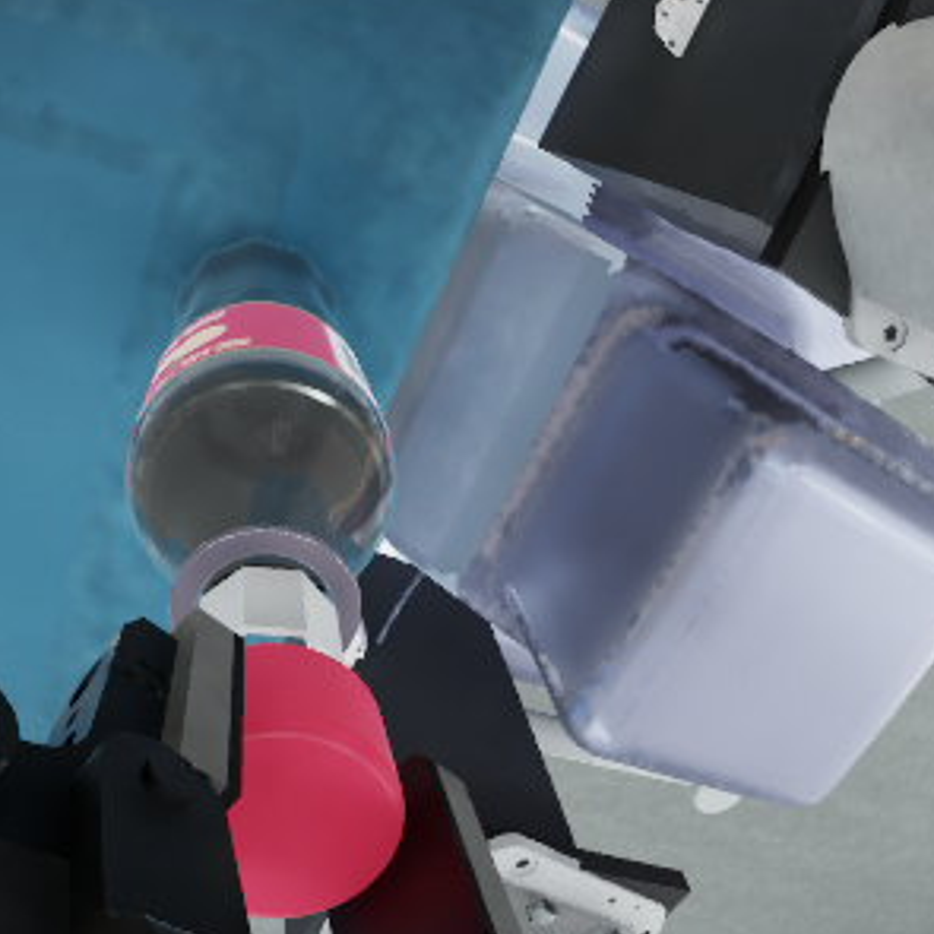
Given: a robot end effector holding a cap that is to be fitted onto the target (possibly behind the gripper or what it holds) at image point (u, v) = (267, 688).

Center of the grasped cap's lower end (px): x=273, y=742
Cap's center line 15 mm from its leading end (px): x=277, y=806
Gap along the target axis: 20 mm
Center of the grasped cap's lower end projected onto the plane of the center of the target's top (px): x=269, y=657

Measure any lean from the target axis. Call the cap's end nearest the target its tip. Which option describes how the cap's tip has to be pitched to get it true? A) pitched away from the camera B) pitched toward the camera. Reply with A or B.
B

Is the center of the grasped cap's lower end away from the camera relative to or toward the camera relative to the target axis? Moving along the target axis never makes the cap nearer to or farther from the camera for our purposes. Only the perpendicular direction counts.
Toward

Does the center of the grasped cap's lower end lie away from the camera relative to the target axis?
No
